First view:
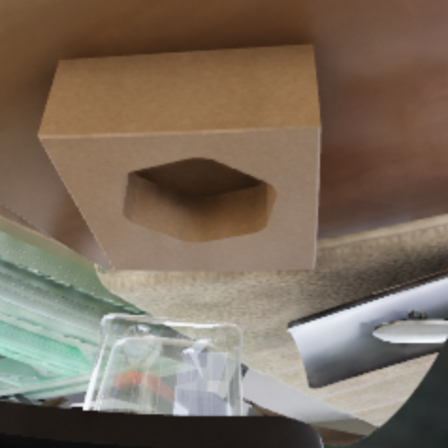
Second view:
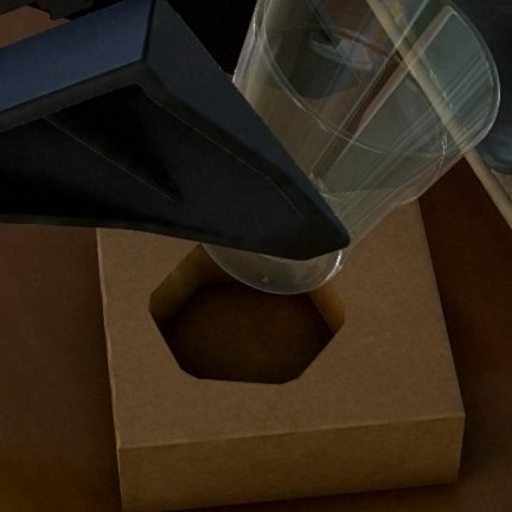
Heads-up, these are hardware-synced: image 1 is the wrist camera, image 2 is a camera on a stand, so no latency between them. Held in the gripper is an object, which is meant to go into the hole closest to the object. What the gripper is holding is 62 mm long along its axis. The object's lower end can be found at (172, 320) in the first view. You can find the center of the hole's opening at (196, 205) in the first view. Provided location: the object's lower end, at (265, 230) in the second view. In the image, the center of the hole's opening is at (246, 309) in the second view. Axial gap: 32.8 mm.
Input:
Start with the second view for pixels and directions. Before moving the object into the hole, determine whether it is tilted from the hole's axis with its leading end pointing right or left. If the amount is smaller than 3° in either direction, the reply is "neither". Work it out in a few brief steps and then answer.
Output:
Leading end at (265, 230)
50 mm back along its center line: (356, 89)
If it were straight, that would be at (267, 72)
The difference has a component of 89.6 px right
At about 4.88 px/mm, that's 89.6 / 4.88 = 18.4 mm
Its tail end leans asin(18.4 / 50) = 22° that way, so its leading end points left
Answer: Left
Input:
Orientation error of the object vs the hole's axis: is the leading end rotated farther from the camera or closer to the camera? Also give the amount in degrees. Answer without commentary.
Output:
Farther, 1°
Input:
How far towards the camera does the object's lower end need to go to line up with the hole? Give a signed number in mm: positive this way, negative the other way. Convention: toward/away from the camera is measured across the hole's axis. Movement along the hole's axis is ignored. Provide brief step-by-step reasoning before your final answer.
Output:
The second view: leading end at (265, 230), hole at (246, 309)
The first view: leading end at (172, 320), hole at (196, 205)
Let g be the gap along the axis, d the offset away from the second view's camera, and s the offset to the right in the second view
s ≈ 4.2 mm
In the second view it looks 17.3 mm out along the axis: 0.62 g + 0.78 d = 17.3
In the first view it looks 30.5 mm out along the axis: 0.86 g - 0.03 d + 0.51 s = 30.5
Solving: g = 32.8 mm, d = -3.9 mm
Answer: -3.9
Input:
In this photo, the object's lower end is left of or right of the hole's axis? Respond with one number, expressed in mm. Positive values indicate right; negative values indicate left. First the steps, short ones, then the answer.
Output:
Leading end at (265, 230), hole at (246, 309)
Gap along the axis ≈ 32.8 mm
Pushed straight in, it lands at (264, 322)
Its miss has a component of 18.0 px right
Scale that way ≈ 4.31 px/mm
Offset = 18.0 / 4.31 = 4.2 mm
Answer: 4.2
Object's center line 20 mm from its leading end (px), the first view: (164, 395)
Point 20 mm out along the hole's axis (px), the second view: (246, 254)
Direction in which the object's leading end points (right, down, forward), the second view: [-0.37, 0.59, 0.72]
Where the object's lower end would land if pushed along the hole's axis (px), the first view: (183, 211)
